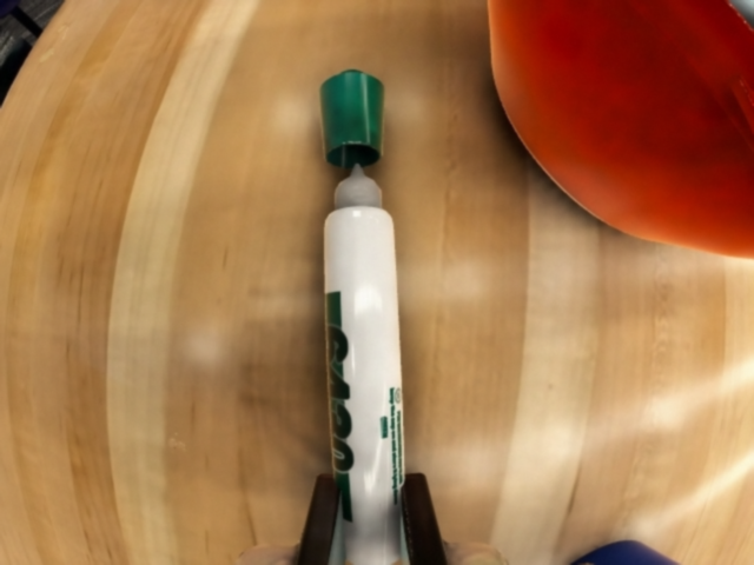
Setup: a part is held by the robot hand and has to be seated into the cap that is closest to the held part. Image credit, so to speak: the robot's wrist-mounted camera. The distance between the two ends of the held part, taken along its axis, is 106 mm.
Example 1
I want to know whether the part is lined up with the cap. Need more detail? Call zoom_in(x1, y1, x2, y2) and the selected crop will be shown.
zoom_in(230, 130, 470, 370)
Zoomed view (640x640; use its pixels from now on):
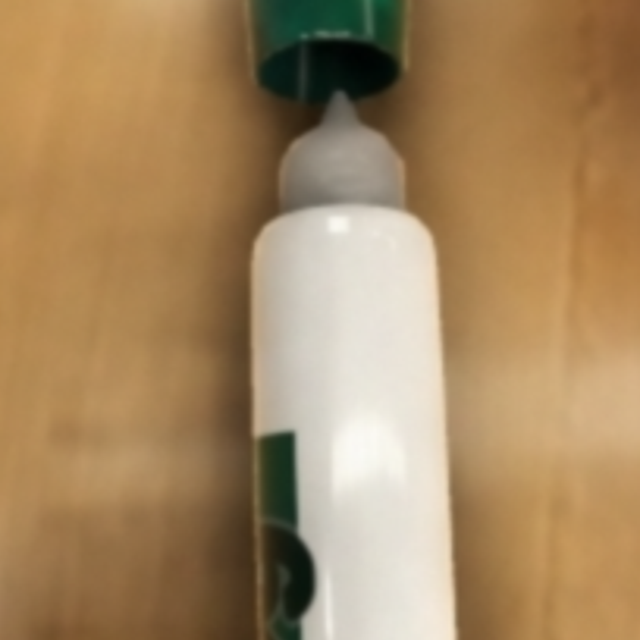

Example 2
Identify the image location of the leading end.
(339, 93)

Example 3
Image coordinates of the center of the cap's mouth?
(328, 73)

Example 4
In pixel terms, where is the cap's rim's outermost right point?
(399, 71)

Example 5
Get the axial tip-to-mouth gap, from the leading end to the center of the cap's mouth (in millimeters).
1.3

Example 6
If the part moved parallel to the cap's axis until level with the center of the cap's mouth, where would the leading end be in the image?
(339, 82)

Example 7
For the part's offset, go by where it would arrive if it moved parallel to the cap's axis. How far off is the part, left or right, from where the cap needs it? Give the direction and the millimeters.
1.0 mm right

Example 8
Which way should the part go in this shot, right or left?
It should go left.

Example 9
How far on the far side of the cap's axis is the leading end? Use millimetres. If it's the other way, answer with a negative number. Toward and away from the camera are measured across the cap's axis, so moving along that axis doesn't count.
2.0

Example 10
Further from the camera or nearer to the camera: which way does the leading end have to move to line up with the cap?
nearer
